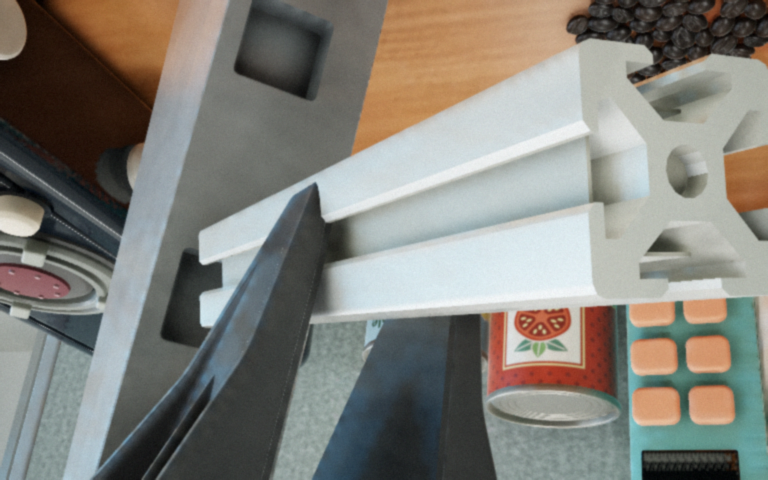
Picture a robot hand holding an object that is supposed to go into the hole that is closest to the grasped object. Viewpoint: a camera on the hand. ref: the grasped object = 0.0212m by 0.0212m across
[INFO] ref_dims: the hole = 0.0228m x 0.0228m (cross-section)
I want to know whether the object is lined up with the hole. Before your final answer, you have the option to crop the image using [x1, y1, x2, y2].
[60, 90, 420, 450]
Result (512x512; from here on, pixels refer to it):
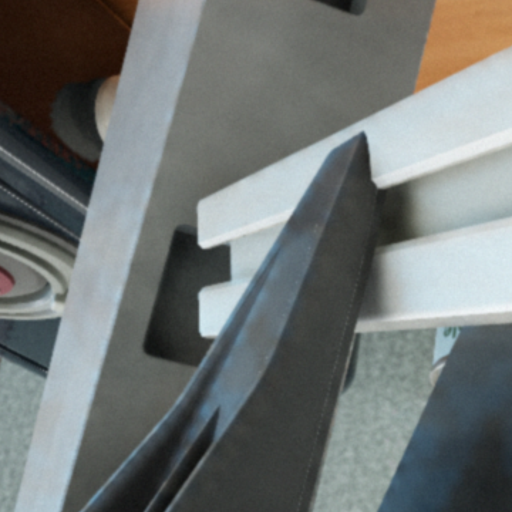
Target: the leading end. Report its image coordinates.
[266, 267]
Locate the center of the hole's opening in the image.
[223, 304]
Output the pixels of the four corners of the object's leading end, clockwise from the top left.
[197, 198], [330, 199], [334, 334], [199, 338]
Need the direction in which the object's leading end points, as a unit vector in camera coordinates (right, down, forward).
[-0.42, 0.11, 0.90]
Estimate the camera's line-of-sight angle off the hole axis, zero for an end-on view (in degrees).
14°
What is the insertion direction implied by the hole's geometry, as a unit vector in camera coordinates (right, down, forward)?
[-0.42, 0.10, 0.90]
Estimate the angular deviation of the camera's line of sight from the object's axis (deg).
17°
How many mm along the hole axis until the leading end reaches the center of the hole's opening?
Hard to tell from nearly end-on: about 9 to 32 mm. A look from the side would help.
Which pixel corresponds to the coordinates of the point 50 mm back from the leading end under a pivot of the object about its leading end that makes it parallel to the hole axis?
[384, 242]
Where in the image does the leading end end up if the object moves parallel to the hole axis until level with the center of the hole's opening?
[227, 275]
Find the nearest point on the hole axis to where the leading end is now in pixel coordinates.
[263, 298]
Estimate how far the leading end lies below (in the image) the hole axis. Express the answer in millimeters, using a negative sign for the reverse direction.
-4.9
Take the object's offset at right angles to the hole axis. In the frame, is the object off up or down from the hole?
up
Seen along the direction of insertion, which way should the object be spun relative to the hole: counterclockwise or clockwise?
It should be spun clockwise.
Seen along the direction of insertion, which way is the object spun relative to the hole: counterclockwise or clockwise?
It's spun counterclockwise.
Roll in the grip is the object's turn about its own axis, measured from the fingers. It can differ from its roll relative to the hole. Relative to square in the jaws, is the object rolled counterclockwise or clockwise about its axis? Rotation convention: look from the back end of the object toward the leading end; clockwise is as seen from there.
counterclockwise
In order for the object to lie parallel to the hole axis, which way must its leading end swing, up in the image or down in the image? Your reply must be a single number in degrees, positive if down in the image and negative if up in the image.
0
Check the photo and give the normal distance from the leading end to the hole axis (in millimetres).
4.9 mm
